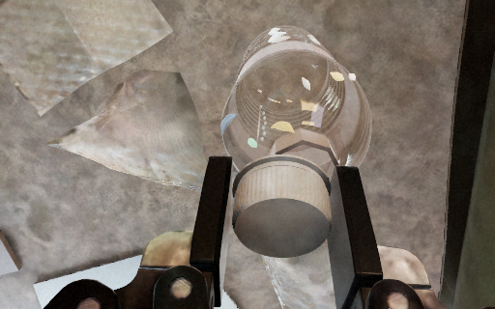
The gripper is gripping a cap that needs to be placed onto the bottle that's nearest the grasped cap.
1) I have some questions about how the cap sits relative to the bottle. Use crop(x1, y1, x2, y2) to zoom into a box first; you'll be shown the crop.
crop(180, 79, 410, 309)
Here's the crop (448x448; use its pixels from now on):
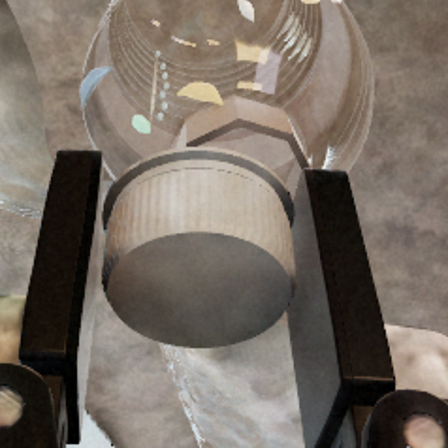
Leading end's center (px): [197, 217]
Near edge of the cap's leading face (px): [185, 145]
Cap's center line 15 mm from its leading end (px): [198, 291]
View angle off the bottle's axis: 26°
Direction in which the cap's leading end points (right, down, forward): [0.05, -0.65, 0.75]
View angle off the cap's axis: 46°
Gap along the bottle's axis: 7.1 mm
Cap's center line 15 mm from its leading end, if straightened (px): [200, 265]
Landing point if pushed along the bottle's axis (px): [196, 197]
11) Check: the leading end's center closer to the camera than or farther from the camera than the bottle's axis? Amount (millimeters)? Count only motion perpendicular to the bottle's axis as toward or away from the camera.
Farther, 1.0 mm
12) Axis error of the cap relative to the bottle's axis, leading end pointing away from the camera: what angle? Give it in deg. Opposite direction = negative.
-18
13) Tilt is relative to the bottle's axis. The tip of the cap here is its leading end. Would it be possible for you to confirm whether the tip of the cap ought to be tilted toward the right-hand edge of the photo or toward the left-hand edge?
It ought to be tilted toward the left-hand edge.
